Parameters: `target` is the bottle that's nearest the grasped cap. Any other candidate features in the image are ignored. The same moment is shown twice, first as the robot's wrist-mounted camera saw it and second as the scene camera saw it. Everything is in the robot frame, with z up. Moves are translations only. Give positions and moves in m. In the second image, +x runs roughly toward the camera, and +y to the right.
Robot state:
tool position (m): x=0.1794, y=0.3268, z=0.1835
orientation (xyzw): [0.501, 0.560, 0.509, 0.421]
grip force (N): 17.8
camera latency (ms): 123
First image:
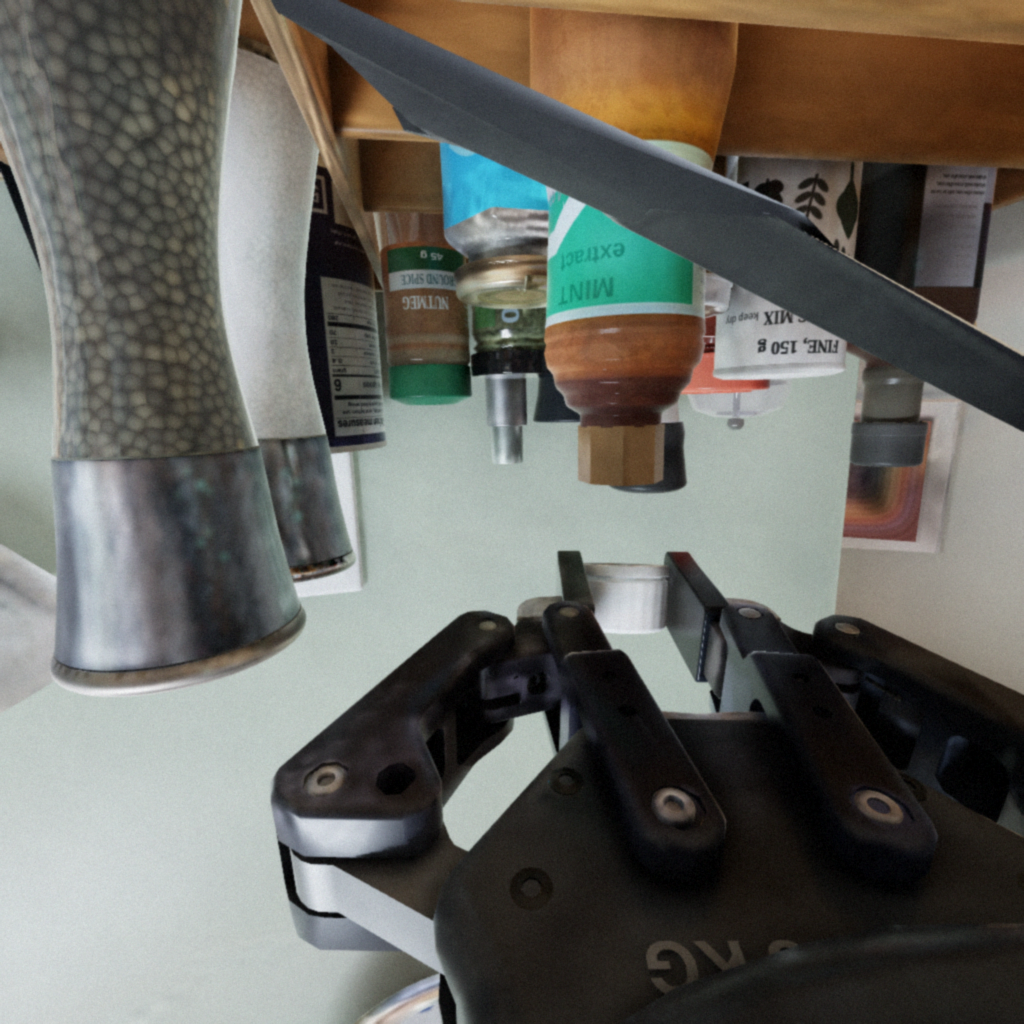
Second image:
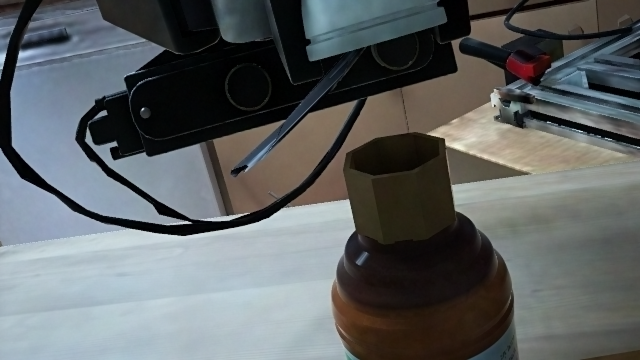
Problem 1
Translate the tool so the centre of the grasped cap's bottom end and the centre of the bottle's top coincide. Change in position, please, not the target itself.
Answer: x=-0.0017, y=-0.0007, z=-0.0266
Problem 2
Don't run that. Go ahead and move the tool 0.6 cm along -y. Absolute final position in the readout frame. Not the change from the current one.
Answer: x=0.1794, y=0.3208, z=0.1835
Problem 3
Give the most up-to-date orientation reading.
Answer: [0.501, 0.560, 0.509, 0.421]
